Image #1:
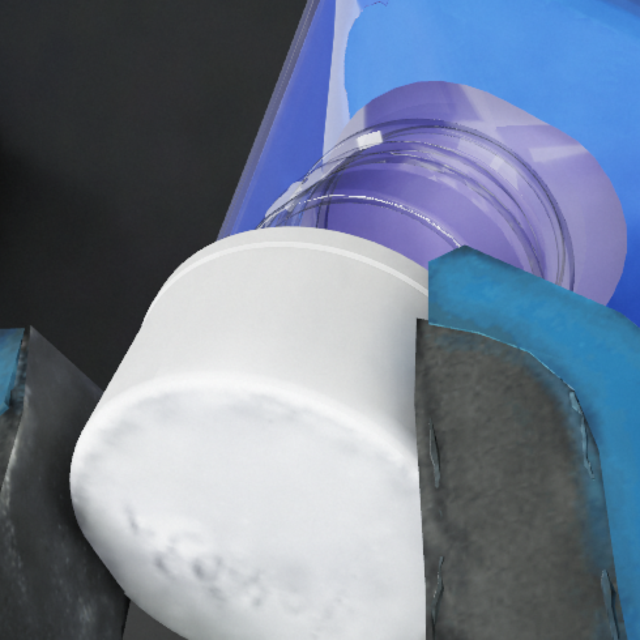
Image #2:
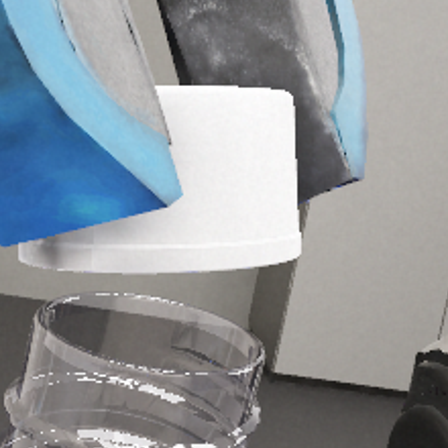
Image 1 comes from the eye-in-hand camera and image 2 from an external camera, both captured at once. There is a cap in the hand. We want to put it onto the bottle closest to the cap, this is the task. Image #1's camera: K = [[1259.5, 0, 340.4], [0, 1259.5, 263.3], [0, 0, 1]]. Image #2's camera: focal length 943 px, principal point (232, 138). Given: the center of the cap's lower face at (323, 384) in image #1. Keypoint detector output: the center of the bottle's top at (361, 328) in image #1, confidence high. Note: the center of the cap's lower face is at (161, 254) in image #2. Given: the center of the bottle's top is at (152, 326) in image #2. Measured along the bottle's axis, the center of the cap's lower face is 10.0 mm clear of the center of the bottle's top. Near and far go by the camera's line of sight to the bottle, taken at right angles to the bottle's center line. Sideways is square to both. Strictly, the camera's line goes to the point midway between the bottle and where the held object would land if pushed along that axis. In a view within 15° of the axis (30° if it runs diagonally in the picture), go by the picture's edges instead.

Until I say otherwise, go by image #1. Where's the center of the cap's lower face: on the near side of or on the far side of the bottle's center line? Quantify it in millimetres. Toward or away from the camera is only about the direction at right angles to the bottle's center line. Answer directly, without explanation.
2.7 mm to the far side
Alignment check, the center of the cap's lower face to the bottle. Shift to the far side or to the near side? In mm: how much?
2.7 mm to the near side
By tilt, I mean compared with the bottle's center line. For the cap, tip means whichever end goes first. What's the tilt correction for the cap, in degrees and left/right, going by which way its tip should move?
11° right
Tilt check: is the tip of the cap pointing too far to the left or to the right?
left
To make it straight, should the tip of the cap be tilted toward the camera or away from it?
The tip should be tilted 8° away from the camera.
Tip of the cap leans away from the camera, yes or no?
No
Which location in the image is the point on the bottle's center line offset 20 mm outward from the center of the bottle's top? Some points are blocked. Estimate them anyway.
(298, 405)
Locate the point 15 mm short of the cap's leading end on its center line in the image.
(283, 480)
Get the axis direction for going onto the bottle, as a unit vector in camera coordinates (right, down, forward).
[0.33, -0.34, 0.88]
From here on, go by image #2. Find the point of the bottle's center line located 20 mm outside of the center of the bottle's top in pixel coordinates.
(178, 192)
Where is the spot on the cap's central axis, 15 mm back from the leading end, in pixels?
(160, 151)
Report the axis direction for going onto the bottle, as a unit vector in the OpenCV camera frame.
[-0.19, 0.97, 0.12]
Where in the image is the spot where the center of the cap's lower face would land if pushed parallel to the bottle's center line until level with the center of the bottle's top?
(148, 320)
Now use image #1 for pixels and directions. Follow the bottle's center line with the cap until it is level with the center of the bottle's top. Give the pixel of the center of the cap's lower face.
(352, 347)
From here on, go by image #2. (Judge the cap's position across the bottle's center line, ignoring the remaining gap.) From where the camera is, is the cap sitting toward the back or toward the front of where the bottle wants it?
back
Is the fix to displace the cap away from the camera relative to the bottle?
No
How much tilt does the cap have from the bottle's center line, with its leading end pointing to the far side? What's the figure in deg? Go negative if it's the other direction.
-8
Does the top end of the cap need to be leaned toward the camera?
Yes
